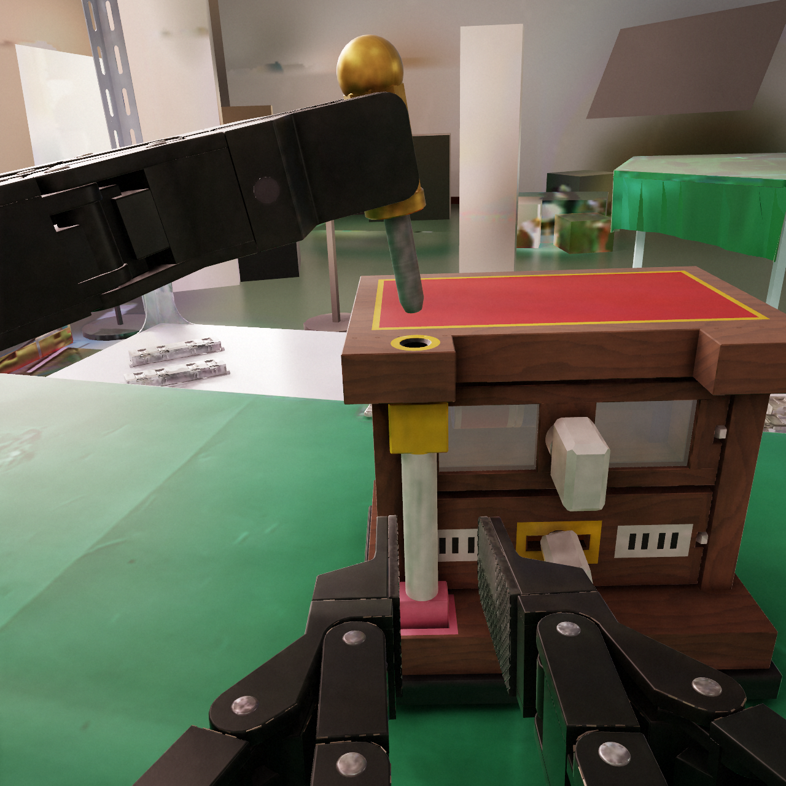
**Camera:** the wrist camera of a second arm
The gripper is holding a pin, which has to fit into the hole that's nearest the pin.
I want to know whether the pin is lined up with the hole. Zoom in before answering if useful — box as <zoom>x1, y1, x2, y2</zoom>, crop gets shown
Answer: <zoom>340, 170, 590, 420</zoom>
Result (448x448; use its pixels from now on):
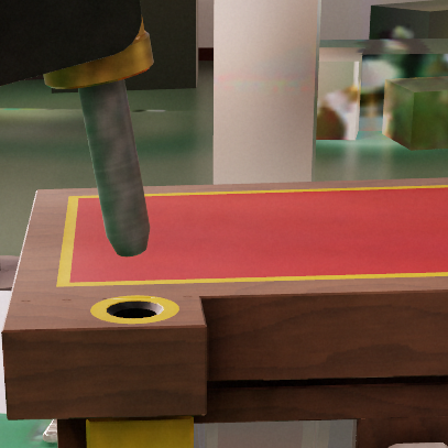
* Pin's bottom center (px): (132, 252)
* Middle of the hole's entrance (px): (134, 309)
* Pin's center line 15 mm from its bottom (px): (112, 143)
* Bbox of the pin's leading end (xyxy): [113, 245, 150, 259]
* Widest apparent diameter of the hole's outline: 49 px
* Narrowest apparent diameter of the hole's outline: 16 px
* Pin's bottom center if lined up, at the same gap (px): (133, 232)
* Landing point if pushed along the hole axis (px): (133, 333)
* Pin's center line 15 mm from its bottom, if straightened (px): (129, 140)

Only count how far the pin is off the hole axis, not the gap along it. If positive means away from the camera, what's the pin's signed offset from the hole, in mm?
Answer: -10 mm

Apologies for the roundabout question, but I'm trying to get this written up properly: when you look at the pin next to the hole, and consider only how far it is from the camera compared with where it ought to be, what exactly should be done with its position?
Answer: Move it farther from the camera

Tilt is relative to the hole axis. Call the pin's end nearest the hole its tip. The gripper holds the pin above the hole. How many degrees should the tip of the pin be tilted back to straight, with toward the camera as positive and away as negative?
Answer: +3°

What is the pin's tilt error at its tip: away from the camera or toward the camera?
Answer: The tip is off by 3° away from the camera.
